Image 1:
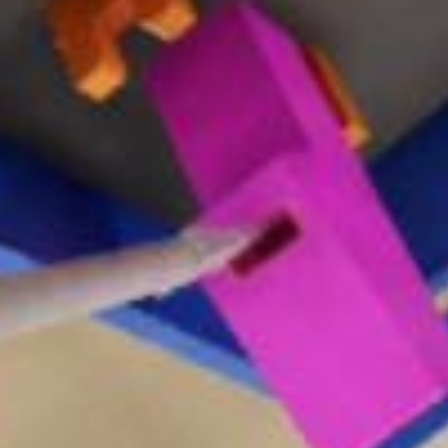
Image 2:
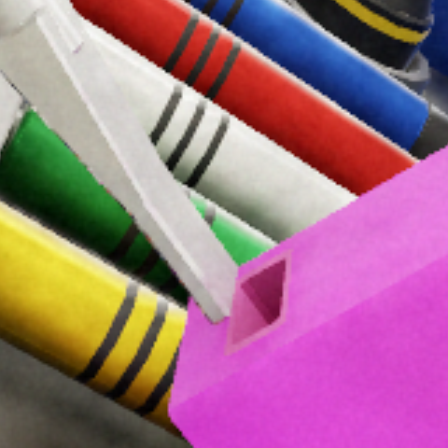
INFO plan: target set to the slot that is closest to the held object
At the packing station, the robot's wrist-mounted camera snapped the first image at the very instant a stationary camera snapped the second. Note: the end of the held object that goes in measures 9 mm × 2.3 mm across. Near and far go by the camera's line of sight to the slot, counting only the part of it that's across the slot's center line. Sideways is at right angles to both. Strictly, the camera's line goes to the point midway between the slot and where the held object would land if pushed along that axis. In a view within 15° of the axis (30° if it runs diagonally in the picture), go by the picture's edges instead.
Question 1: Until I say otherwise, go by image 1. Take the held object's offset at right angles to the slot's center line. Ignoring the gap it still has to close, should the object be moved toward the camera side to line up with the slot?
Yes
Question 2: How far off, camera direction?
2.8 mm too far from the camera.
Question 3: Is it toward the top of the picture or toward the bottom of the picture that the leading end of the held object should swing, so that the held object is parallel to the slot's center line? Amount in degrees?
0 deg
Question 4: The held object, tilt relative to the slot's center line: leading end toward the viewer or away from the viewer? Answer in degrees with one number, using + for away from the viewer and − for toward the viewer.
1
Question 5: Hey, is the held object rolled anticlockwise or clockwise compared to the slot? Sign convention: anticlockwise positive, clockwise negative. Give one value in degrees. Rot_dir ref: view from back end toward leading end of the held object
0
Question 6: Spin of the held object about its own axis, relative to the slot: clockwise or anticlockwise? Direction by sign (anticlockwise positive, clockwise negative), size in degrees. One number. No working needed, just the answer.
0
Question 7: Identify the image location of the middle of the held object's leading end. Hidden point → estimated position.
x=237, y=246
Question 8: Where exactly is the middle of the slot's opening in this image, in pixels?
x=261, y=242
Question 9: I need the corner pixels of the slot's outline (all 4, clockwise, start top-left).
x=220, y=251, x=282, y=203, x=302, y=232, x=240, y=280
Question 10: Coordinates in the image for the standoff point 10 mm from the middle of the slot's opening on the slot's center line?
x=237, y=248
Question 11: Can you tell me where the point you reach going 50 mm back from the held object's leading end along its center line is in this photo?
x=98, y=281
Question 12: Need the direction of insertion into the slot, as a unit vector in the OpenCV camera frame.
[0.37, 0.13, 0.92]
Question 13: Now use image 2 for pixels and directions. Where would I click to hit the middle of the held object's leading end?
x=227, y=298
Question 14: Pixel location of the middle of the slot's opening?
x=259, y=300
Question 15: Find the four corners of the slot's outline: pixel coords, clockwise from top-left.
x=239, y=283, x=286, y=256, x=280, y=319, x=230, y=347
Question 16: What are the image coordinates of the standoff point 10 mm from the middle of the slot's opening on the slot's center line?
x=187, y=201
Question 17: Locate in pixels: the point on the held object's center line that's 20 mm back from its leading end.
x=71, y=86
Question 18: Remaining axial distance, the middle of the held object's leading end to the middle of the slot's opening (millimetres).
2.4 mm
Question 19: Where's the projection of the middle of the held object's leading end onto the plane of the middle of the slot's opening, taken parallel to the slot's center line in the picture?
x=244, y=321
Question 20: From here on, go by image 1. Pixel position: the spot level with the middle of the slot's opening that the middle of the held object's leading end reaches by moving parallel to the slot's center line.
x=242, y=244
